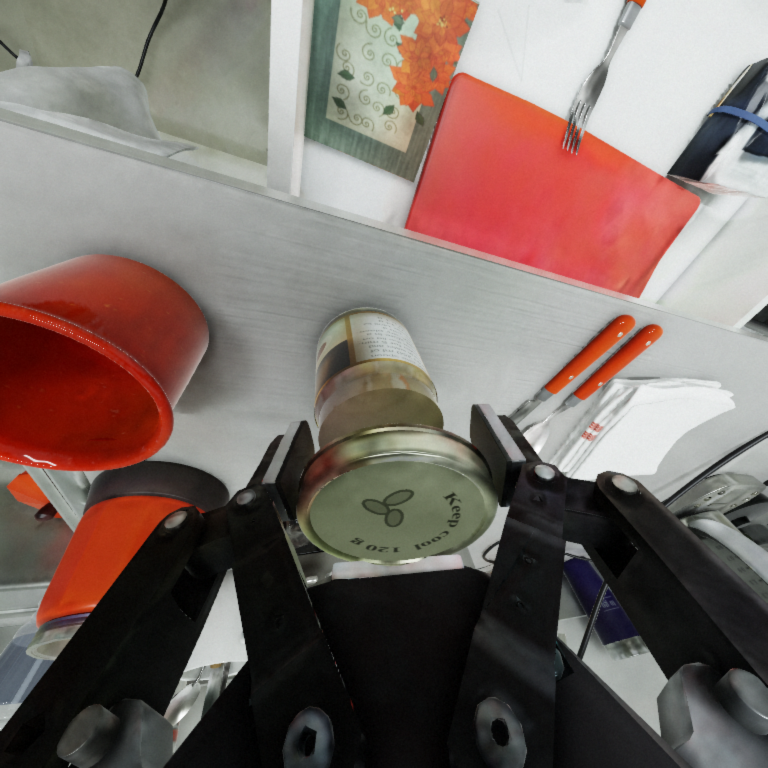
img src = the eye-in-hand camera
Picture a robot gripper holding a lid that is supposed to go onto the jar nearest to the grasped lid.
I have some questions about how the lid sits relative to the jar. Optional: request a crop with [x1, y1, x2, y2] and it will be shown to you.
[190, 310, 520, 640]
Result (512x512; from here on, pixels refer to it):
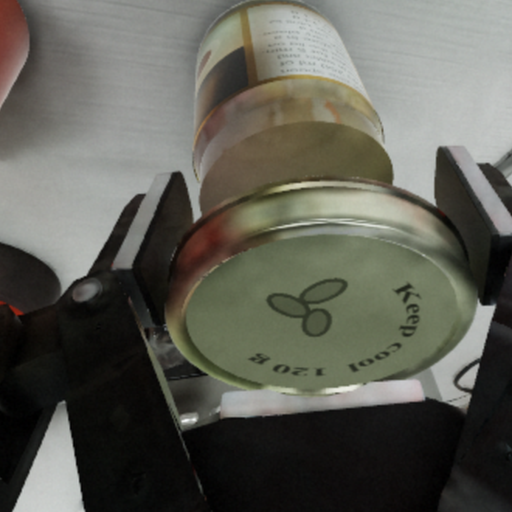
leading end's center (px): (319, 284)
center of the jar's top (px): (299, 196)
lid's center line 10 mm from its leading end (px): (321, 322)
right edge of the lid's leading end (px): (466, 267)
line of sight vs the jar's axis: 50°
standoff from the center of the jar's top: 39.3 mm
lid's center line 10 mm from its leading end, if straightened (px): (327, 323)
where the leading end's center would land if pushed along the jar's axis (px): (295, 173)

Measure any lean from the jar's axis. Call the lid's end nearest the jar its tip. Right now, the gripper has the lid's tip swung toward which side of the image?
Right

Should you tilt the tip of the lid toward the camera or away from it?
toward

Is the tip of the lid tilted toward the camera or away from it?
away

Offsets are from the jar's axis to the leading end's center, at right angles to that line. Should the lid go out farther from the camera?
Yes

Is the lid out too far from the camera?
No
